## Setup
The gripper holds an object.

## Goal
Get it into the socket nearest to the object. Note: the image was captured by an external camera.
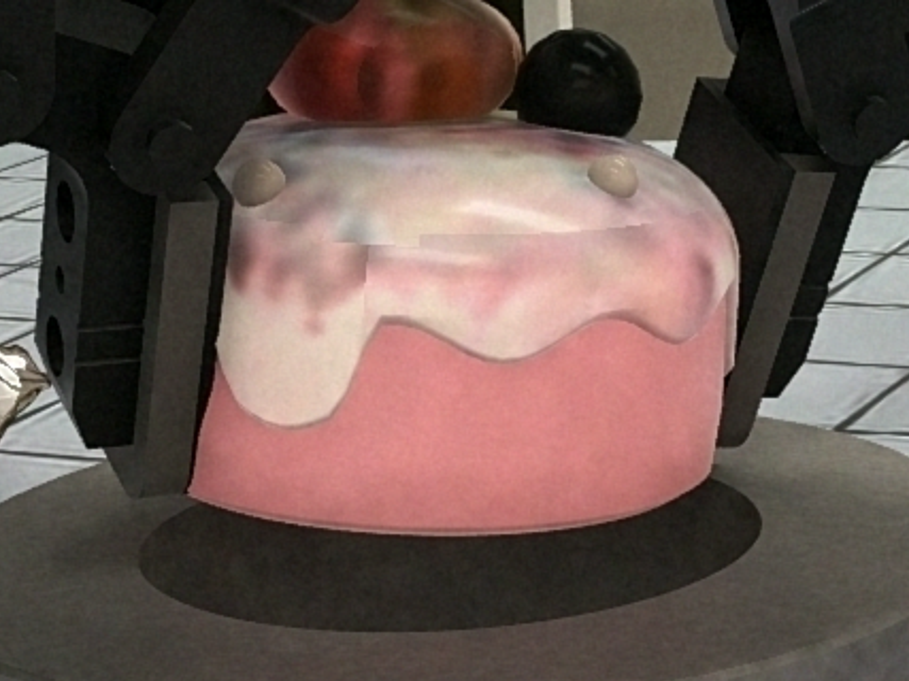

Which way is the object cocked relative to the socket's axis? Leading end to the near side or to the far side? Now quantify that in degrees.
1 degree to the near side
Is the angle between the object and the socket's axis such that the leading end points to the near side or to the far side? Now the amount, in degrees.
1 degree to the near side
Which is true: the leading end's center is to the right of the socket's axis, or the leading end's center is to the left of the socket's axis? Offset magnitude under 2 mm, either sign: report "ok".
left
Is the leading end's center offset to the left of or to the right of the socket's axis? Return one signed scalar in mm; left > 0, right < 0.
2.4
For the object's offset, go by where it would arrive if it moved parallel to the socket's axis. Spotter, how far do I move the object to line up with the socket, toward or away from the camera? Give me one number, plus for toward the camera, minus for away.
+4.4 mm
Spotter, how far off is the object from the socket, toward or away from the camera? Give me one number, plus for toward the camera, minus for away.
-4.4 mm
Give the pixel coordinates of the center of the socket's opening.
(450, 533)
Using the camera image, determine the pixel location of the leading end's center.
(424, 468)
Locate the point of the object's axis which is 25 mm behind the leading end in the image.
(429, 246)
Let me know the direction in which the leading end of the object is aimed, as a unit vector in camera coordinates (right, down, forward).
[-0.04, 0.97, 0.25]
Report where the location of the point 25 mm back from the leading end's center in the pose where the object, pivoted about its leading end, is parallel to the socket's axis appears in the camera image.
(409, 248)
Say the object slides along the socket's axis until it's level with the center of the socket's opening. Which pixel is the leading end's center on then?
(427, 523)
